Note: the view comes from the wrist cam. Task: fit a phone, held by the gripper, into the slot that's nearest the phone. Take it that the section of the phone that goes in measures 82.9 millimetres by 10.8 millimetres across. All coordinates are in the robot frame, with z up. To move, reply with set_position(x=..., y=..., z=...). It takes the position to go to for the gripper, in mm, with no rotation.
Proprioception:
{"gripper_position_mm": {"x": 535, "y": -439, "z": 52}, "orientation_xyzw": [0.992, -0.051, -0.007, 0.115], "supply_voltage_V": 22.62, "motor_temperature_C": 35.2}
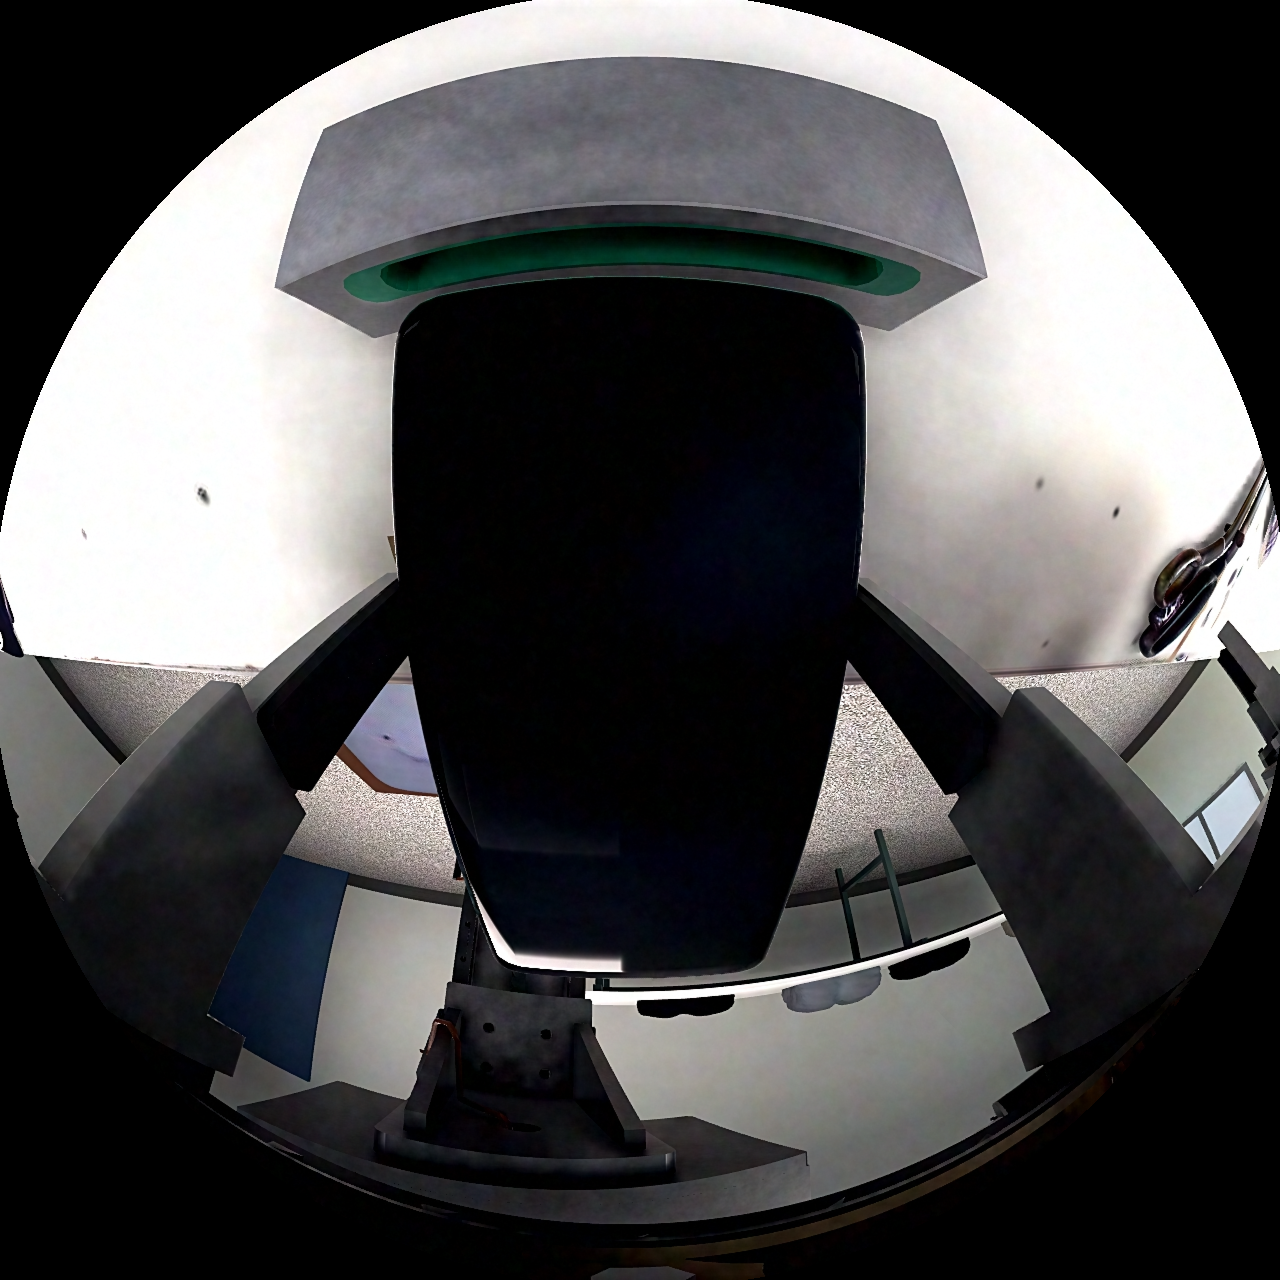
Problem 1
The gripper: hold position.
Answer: set_position(x=535, y=-439, z=52)
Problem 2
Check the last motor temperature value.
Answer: 35.2 C
